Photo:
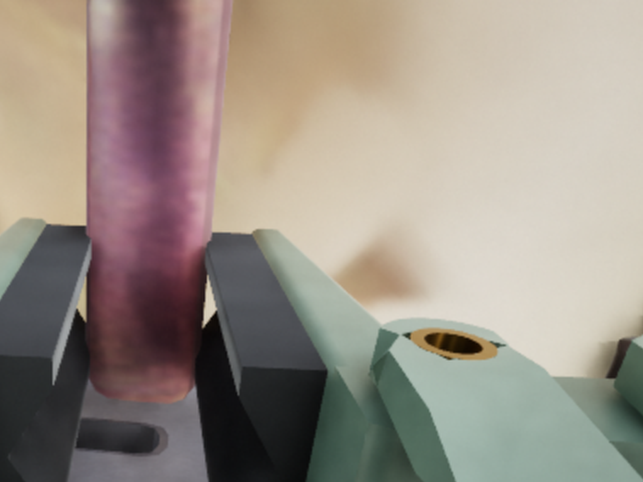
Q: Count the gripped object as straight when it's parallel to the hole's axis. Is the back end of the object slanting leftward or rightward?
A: It slants leftward.
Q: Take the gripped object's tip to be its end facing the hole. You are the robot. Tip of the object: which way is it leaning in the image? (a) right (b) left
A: a
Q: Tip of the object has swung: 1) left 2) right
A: 2
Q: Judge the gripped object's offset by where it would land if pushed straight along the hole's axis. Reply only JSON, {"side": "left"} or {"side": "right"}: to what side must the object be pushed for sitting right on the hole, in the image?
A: {"side": "left"}
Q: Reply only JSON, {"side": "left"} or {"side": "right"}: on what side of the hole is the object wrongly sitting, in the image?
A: {"side": "right"}
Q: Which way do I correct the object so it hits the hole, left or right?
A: left
